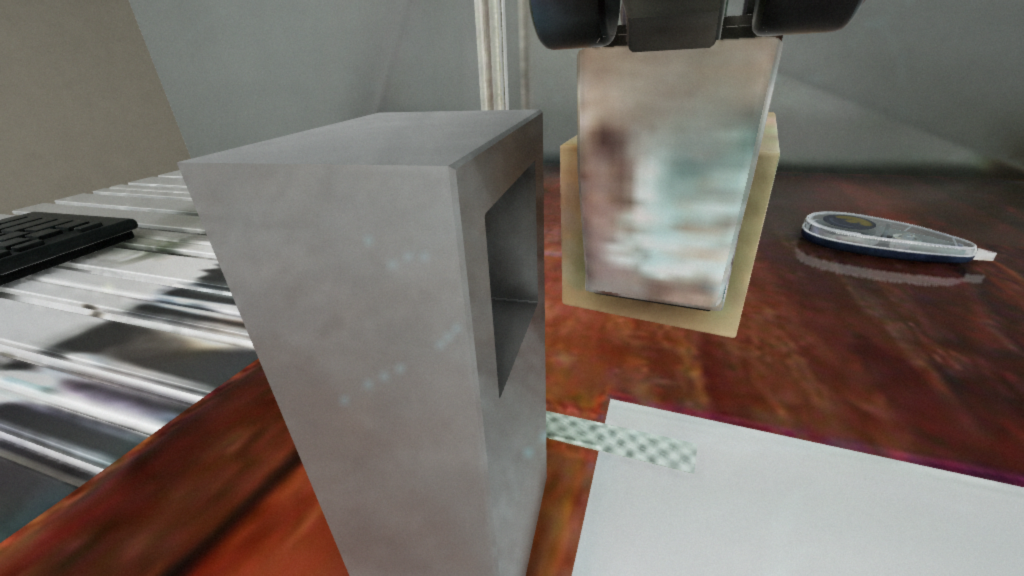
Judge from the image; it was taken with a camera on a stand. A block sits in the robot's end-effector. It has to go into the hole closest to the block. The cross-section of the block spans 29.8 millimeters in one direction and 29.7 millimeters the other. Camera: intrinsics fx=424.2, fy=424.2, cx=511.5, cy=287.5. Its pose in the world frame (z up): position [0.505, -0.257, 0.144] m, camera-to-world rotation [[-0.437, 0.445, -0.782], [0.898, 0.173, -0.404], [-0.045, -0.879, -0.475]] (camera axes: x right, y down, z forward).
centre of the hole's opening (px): [518, 270]
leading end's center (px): [587, 204]
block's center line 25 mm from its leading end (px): [725, 217]
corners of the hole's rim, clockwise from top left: [535, 159], [538, 302], [499, 400], [484, 214]
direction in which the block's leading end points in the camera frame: [-0.89, -0.17, 0.42]
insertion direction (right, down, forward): [-0.97, -0.08, 0.24]
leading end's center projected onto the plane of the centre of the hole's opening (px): [537, 202]
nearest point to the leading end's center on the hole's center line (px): [575, 275]
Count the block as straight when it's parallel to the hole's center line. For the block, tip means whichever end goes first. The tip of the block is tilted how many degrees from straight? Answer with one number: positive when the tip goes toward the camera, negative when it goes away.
-11°
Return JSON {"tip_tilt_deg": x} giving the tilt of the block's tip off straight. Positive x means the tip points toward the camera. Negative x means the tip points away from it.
{"tip_tilt_deg": -11}
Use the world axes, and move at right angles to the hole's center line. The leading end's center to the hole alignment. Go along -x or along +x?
+x
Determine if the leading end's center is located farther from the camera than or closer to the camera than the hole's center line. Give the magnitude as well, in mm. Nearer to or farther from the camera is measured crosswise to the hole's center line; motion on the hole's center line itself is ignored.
farther, 13.3 mm
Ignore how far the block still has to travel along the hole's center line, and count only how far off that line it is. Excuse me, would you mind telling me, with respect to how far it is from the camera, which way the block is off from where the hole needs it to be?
Too far from the camera
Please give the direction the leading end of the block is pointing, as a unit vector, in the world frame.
[-0.01, -1.00, -0.01]
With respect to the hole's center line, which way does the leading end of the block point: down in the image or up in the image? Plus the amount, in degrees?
up, 4°
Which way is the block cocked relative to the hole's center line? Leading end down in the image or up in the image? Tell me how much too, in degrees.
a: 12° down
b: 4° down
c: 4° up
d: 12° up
c
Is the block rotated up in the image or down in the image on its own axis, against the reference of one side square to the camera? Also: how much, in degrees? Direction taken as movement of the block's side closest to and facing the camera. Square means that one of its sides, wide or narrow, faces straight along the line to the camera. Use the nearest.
down, 21°
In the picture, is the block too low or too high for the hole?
It's too high in the picture.
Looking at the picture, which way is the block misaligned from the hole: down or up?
Up
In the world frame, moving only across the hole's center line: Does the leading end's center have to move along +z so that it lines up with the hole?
no
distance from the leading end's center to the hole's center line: 18.7 mm
